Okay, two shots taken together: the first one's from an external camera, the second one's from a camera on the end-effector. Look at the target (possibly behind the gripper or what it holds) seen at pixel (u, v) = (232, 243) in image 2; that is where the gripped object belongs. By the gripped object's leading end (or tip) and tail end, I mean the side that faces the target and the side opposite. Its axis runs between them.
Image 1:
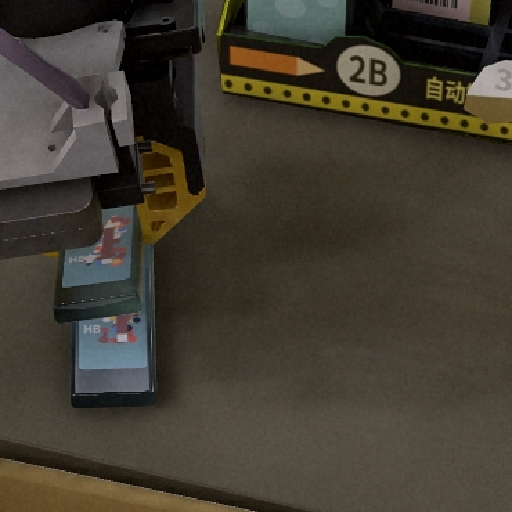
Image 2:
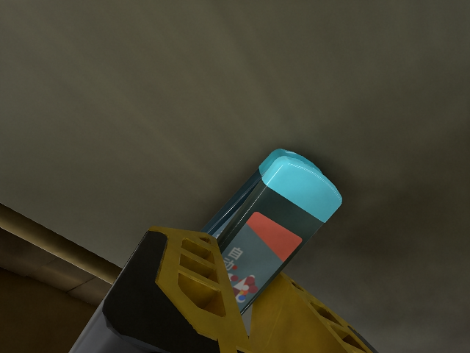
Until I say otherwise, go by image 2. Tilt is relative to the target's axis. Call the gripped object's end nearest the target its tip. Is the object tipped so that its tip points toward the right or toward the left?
Its tip points toward the left.
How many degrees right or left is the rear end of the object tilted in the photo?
2.6° right.
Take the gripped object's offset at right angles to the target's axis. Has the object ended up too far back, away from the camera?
No
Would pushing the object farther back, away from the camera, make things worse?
No
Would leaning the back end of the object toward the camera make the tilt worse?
Yes
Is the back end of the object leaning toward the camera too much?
Yes
